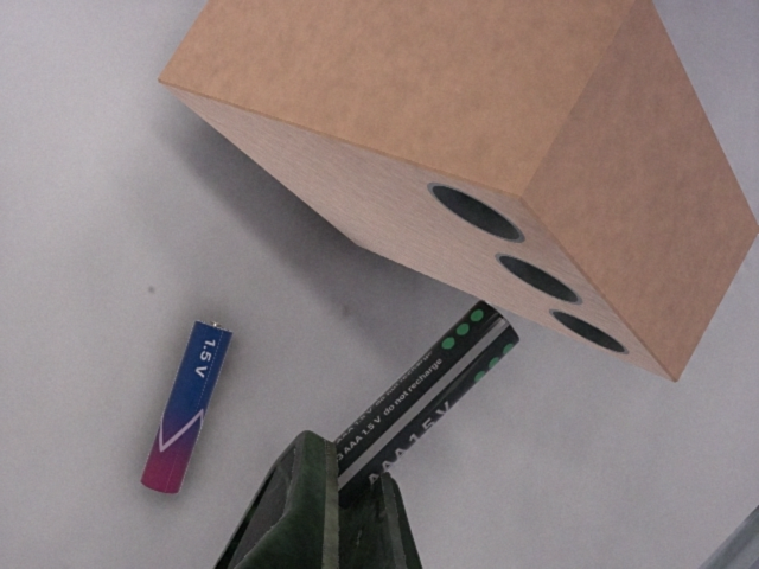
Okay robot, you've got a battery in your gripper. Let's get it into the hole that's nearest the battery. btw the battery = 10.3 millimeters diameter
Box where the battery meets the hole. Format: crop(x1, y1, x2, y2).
crop(290, 130, 670, 510)
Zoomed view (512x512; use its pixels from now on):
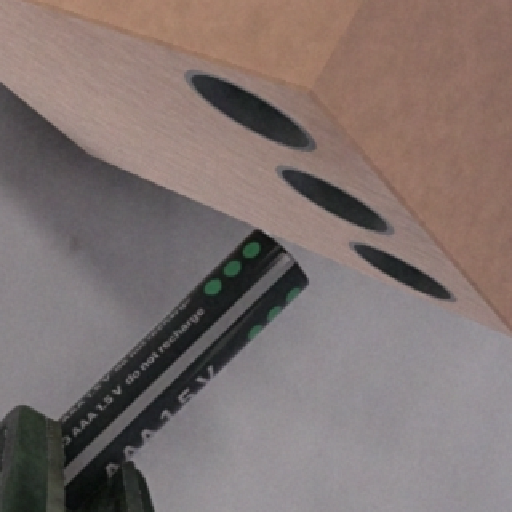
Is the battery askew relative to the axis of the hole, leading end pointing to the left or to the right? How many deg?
right, 15.7 deg
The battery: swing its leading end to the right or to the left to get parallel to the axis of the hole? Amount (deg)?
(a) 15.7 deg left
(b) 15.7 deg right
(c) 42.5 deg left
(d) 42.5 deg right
a
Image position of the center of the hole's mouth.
(334, 200)
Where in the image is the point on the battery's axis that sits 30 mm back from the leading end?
(121, 412)
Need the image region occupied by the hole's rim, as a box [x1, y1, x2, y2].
[281, 169, 387, 231]
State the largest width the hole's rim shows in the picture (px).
120 px
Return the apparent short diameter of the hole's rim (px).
25 px
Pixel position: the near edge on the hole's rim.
(340, 189)
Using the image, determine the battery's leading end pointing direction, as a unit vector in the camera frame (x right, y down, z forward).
[0.72, -0.69, 0.09]
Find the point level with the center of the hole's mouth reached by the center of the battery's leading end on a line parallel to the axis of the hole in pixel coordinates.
(321, 190)
